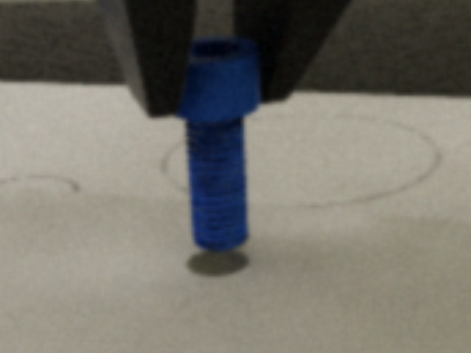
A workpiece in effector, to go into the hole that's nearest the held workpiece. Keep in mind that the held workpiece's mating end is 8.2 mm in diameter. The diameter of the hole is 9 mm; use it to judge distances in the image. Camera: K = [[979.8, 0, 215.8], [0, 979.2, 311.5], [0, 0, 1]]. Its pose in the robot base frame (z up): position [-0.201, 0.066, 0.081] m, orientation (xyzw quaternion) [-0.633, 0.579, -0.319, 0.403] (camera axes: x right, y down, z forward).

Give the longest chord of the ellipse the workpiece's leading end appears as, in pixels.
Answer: 56 px
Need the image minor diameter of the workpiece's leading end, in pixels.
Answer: 26 px
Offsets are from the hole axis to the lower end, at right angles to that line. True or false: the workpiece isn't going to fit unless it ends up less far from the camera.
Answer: True
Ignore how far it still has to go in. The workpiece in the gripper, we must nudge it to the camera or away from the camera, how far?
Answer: To the camera, 2 mm.
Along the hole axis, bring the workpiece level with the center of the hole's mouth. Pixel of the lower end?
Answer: [221, 254]
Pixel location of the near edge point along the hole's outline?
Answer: [218, 275]
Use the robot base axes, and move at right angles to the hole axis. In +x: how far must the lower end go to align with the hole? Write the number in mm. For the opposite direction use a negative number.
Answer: -2
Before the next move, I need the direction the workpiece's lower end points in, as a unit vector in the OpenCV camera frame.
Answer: [0.05, 0.85, 0.52]
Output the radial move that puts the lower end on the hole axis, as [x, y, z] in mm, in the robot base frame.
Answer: [-2.5, 0.3, 0.0]
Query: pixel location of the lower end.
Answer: [220, 238]
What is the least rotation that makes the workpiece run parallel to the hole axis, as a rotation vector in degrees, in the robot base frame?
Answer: [-1, 3, 0]
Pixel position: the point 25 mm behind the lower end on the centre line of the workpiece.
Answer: [211, 72]
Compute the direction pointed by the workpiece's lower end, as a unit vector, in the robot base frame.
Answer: [0.06, 0.02, -1.00]
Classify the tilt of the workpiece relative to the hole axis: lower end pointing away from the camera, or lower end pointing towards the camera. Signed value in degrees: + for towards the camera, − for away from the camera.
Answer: -3
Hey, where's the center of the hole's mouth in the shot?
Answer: [217, 261]
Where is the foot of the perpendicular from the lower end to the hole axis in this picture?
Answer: [216, 244]
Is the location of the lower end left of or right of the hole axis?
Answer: right
